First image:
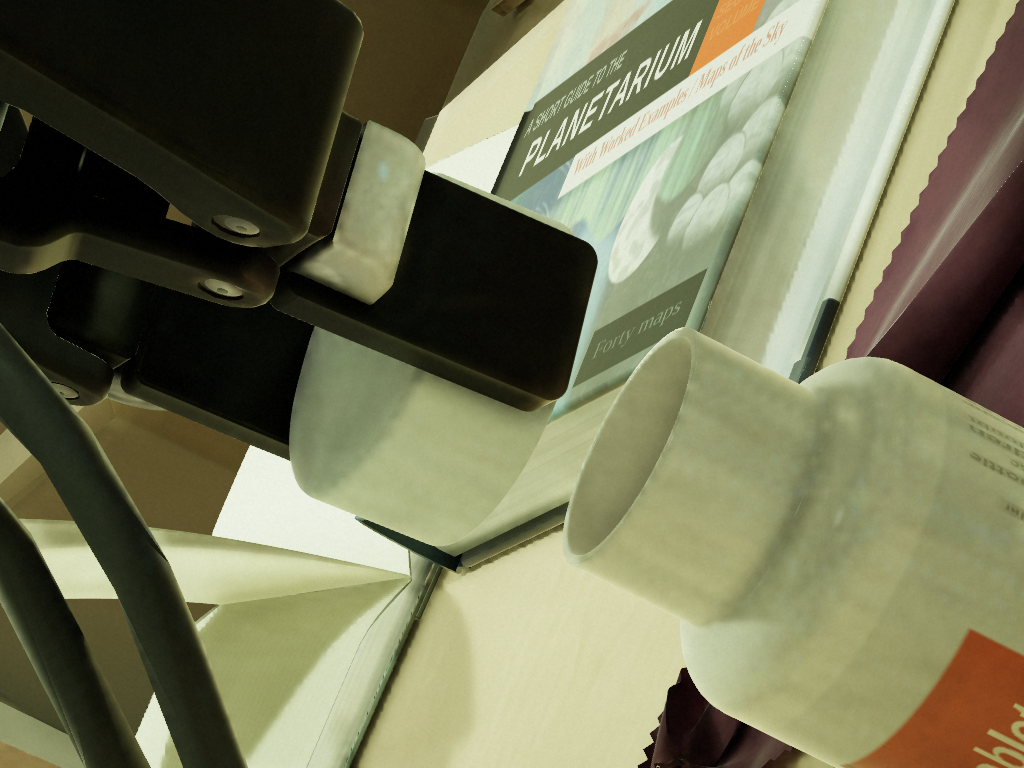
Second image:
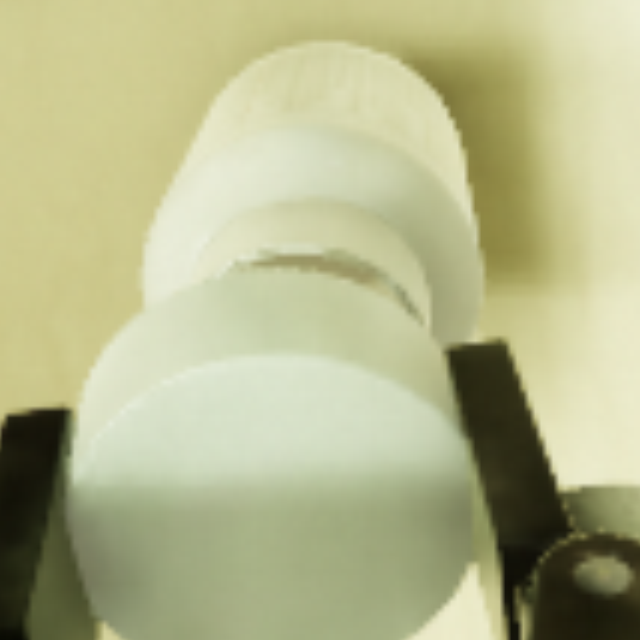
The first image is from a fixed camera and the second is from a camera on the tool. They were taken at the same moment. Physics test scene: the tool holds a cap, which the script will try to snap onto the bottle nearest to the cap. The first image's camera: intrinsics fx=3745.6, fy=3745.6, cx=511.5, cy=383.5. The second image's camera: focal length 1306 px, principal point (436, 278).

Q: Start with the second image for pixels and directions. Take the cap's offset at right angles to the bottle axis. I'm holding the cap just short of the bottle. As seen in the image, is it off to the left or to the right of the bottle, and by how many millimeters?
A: To the left, 2.1 mm

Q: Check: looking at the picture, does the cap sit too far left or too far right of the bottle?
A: Too far left

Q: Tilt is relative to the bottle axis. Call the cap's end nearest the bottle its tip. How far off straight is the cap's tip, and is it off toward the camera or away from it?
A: 5.4°, toward the camera

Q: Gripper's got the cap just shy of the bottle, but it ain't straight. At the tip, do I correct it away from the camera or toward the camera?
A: Away

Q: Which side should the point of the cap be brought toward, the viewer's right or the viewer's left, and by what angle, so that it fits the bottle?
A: The viewer's right, 7.3°

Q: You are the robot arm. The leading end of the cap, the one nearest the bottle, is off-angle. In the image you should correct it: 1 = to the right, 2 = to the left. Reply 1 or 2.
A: 1
